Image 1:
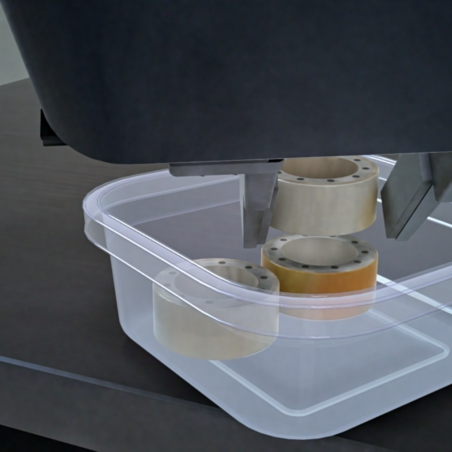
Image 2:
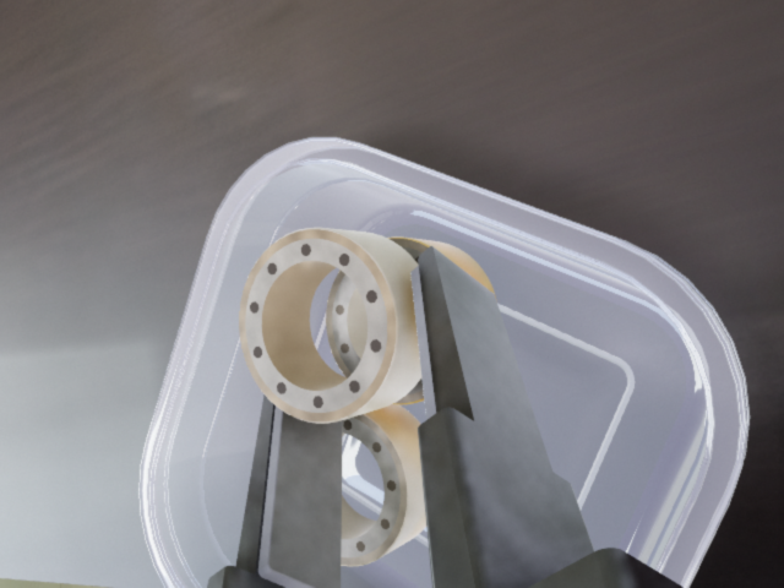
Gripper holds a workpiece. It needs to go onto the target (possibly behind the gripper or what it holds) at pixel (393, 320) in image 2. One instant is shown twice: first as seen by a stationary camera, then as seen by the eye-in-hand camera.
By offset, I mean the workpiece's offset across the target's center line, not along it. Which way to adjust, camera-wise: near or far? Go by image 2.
Near.
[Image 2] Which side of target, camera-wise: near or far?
Far.
